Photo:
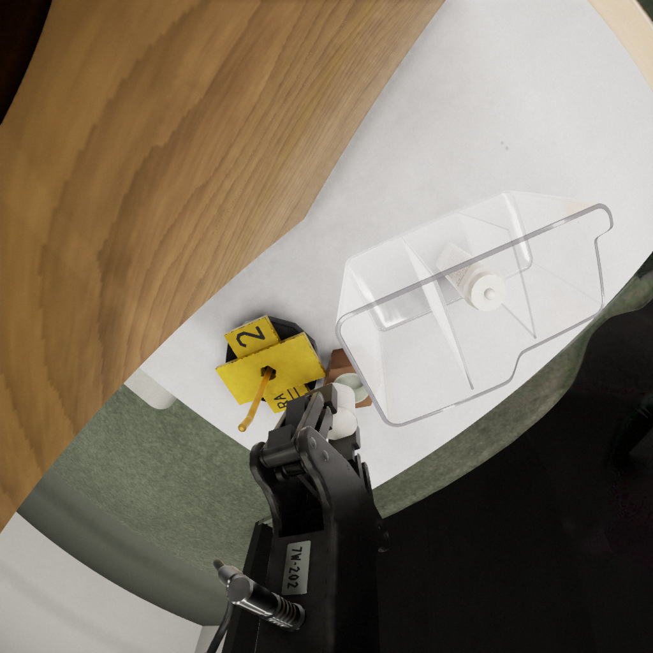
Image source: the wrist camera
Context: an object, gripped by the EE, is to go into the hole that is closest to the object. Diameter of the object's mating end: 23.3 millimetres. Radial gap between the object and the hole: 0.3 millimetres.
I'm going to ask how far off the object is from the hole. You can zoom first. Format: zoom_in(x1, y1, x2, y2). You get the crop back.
zoom_in(270, 330, 380, 440)
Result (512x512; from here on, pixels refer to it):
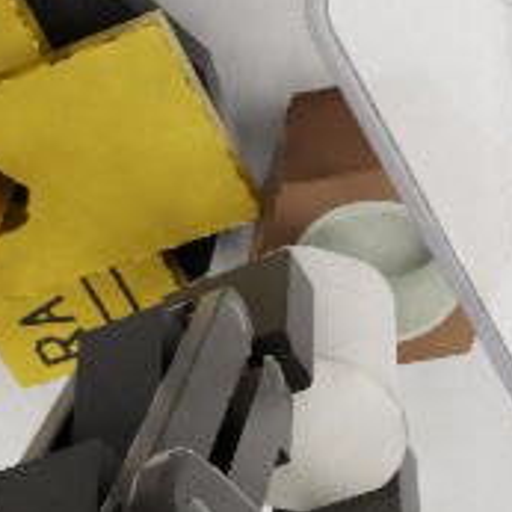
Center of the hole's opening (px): (377, 274)
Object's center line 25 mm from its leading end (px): (304, 434)
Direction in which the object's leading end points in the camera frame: [0.06, -0.43, 0.90]
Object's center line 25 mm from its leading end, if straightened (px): (299, 433)
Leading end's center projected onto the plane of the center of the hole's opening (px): (316, 246)
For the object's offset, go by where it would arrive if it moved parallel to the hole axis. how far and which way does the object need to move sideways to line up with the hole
9 mm right
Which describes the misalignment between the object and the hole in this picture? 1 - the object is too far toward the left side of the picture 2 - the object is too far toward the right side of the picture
1
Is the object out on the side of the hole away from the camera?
No
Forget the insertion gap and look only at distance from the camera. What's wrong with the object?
Too close to the camera.
